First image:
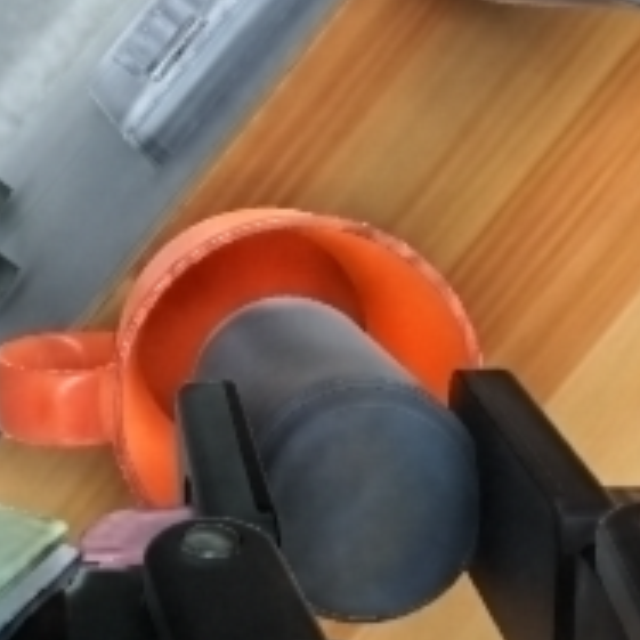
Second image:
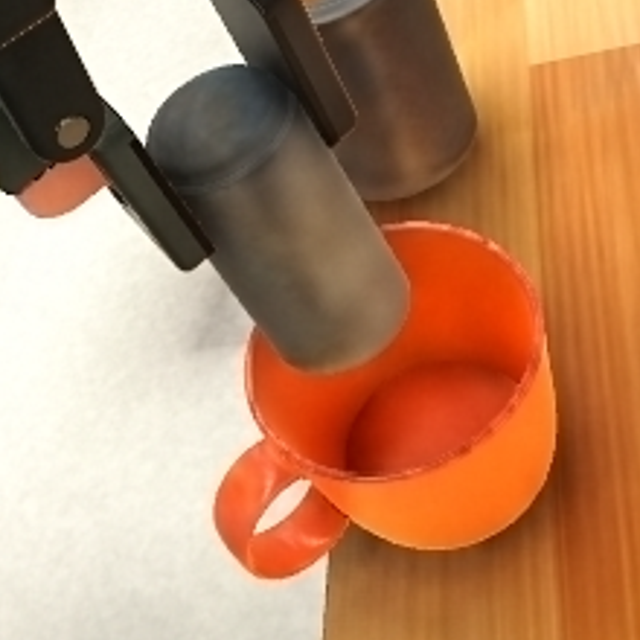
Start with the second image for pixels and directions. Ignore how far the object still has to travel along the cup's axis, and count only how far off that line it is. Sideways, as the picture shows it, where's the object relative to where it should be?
Too far left
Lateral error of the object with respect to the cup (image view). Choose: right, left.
Left
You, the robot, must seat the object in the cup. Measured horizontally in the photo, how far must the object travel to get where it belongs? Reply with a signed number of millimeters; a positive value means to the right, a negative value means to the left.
+5 mm
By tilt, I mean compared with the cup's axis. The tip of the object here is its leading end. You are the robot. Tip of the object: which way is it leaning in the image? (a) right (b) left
a
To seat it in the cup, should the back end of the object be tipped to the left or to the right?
right
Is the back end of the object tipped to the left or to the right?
left
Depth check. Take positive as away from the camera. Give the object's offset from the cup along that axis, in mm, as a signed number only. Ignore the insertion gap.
+4
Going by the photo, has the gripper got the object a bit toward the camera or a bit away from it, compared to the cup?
A bit away from the camera, 4 mm.
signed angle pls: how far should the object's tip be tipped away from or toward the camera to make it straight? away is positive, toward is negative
+2°
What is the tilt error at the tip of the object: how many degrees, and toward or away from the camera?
2° toward the camera
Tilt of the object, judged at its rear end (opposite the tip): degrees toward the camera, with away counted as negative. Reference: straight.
-2°
